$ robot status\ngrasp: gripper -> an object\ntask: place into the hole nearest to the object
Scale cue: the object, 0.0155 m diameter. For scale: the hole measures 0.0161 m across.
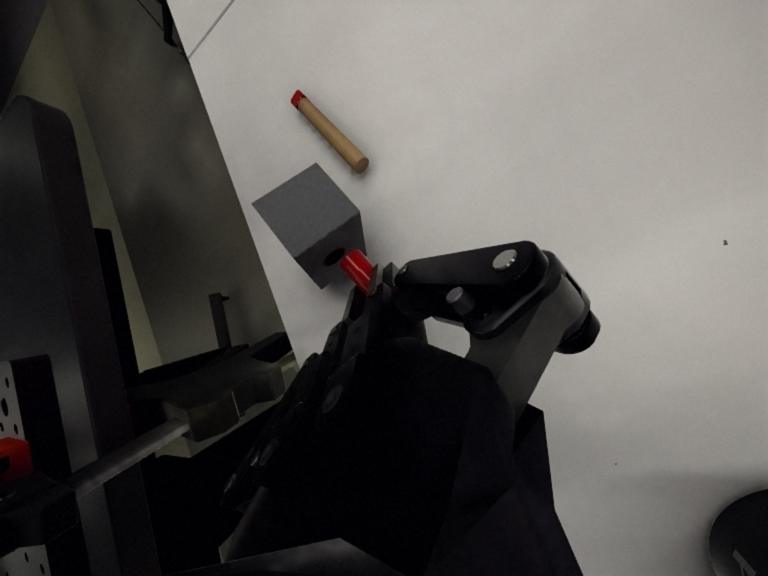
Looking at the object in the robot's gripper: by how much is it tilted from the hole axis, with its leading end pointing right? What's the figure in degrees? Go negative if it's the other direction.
-0.5

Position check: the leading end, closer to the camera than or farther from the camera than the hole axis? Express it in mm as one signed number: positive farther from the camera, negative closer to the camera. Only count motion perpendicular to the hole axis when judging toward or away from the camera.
-2.6

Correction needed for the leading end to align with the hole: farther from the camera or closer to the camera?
farther

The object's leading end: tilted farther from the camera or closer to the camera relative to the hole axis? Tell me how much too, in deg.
2.8° closer
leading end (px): (349, 257)
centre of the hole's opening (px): (334, 257)
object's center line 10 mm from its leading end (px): (360, 269)
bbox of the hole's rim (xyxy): [323, 248, 344, 266]
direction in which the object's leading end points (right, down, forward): [-0.64, -0.75, 0.16]
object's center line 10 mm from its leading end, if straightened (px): (359, 269)
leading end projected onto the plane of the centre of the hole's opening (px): (342, 248)
